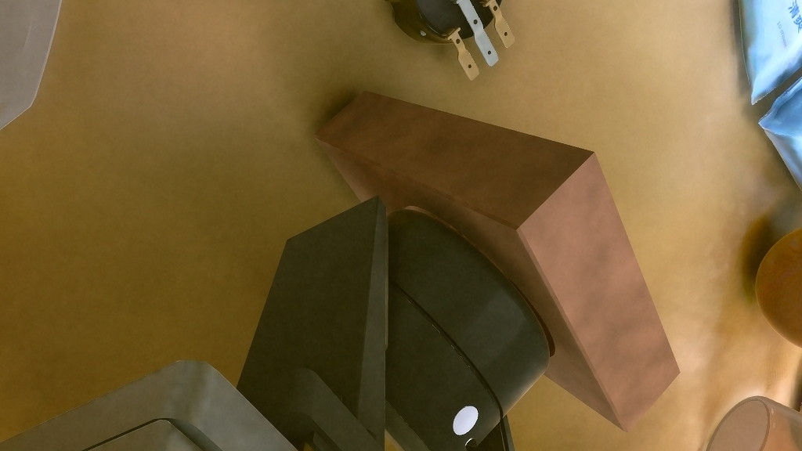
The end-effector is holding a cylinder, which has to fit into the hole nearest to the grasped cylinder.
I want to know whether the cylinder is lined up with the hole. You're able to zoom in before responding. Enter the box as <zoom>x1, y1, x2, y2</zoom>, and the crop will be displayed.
<zoom>310, 130, 620, 440</zoom>
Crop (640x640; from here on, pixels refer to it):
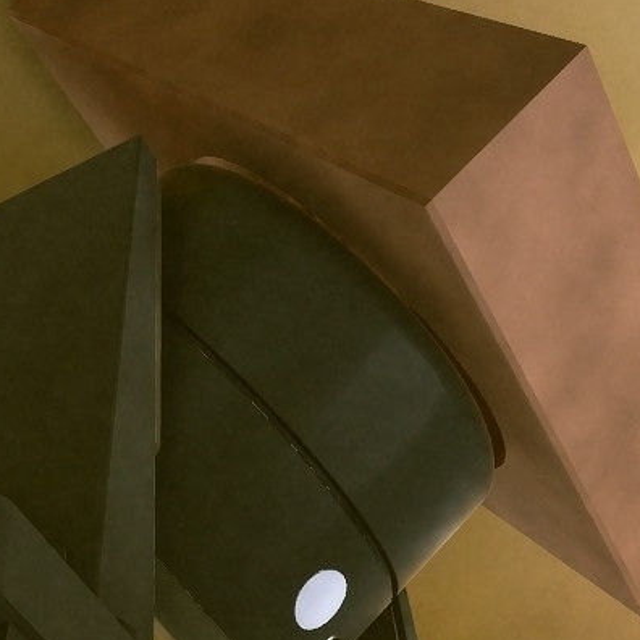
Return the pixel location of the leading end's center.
(331, 320)
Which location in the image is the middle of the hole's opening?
(338, 314)
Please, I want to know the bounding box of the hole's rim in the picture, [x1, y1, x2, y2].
[191, 157, 505, 468]
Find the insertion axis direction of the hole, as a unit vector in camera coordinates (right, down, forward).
[0.71, -0.67, 0.21]
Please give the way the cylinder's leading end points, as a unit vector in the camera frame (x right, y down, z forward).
[0.71, -0.65, 0.26]
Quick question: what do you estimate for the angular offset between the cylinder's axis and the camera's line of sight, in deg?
74 deg
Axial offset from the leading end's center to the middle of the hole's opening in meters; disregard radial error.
0.0036 m
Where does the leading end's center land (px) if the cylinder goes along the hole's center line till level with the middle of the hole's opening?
(351, 300)
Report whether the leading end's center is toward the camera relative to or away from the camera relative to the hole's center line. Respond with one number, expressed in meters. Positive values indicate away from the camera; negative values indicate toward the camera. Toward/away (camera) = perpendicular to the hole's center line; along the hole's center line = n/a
-0.0102
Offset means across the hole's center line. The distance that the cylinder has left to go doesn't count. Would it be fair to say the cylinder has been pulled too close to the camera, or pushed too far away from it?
pulled
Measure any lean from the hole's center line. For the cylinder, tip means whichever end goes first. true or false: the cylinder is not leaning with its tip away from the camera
false
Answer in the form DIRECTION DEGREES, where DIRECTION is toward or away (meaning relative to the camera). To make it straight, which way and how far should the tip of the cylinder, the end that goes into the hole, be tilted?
toward 3
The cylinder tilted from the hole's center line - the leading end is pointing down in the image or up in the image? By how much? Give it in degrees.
0 deg
